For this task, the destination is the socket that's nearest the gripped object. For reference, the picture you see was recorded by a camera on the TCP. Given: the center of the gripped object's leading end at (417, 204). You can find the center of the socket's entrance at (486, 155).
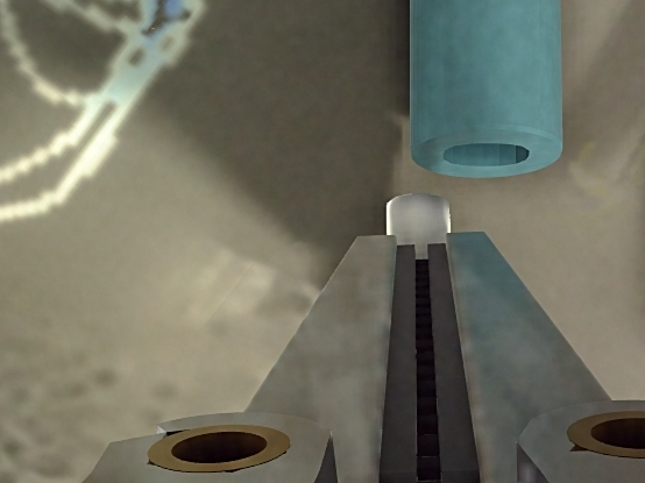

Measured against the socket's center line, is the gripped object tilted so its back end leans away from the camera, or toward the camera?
Toward

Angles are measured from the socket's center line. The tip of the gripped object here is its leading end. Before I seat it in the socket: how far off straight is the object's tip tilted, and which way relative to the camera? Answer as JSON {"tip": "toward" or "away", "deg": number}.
{"tip": "away", "deg": 14}

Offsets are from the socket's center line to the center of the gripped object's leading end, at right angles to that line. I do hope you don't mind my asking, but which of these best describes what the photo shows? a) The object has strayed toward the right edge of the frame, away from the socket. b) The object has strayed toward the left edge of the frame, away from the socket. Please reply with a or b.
b

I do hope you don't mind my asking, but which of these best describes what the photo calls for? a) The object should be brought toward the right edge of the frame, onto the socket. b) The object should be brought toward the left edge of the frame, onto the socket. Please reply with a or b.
a

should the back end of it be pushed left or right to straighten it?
left

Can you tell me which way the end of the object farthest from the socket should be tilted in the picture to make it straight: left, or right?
Left

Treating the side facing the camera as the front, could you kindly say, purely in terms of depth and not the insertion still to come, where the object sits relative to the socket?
Behind it

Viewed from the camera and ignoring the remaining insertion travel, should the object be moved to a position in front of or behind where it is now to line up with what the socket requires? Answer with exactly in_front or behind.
in_front
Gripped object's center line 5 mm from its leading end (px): (419, 239)
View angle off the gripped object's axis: 60 degrees
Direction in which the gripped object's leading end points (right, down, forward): [-0.03, -0.94, 0.35]
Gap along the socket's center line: 4.8 mm
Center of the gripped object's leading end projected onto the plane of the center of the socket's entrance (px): (417, 167)
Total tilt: 14 degrees
